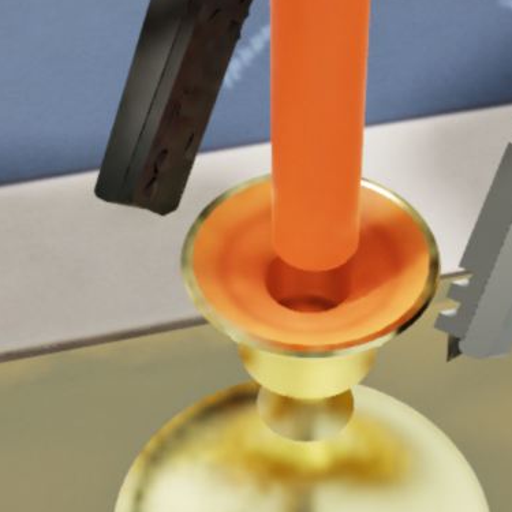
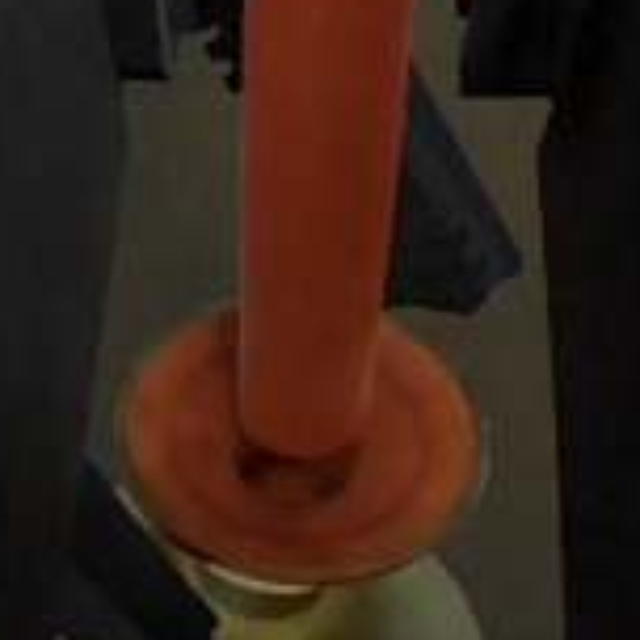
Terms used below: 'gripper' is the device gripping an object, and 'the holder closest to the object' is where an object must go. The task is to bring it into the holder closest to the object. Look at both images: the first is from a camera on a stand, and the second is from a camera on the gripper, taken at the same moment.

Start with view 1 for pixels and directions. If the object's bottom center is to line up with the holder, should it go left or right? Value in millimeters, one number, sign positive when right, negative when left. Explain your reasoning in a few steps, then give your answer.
Bottom at [315, 245], holder at [310, 254]
Gap along the axis ≈ 1.4 mm
Pushed straight in, it lands at [314, 253]
Its miss has a component of 4.5 px right
Scale that way ≈ 7.41 px/mm
Offset = 4.5 / 7.41 = 0.6 mm
=> -0.6
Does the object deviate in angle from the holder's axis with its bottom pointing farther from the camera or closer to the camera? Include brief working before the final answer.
If it were straight, the object would be seen about 45° from end-on
It's seen about 50° from end-on
Its top leans 50 - 45 = 5° farther from the camera, so its bottom points closer to the camera
=> closer
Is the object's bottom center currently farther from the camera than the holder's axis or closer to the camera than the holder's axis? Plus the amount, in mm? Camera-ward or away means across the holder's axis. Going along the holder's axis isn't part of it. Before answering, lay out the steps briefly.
View 1: bottom at [315, 245], holder at [310, 254]
View 2: bottom at [302, 412], holder at [302, 425]
Let g be the gap along the axis, d the offset away from view 1's camera, and s the offset to the right in view 1
s ≈ 0.6 mm
In view 1 it looks 1.1 mm out along the axis: 0.7 g + 0.71 d = 1.1
In view 2 it looks -0.3 mm across the axis (right is positive): -0.99 d - 0.12 s = -0.3
Solving: g = 1.3 mm, d = 0.2 mm
=> farther, 0.2 mm
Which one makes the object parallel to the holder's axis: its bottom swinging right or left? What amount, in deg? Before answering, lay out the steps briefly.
Bottom at [315, 245]
30 mm back along its center line: [319, 49]
If it were straight, that would be at [321, 63]
The difference has a component of 2.9 px left
At about 8.56 px/mm, that's 2.9 / 8.56 = 0.3 mm
Its top leans asin(0.3 / 30) = 1° that way, so its bottom points right
=> left, 1°
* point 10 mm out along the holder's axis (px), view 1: [312, 199]
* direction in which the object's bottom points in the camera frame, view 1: [0.03, 0.73, 0.68]
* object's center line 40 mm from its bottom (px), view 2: [322, 119]
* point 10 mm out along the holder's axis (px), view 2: [317, 368]
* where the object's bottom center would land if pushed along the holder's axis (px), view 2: [300, 419]
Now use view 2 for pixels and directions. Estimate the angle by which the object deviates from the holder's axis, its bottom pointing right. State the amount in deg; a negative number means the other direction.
5
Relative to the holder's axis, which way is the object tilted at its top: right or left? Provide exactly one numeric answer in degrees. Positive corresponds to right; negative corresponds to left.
-5
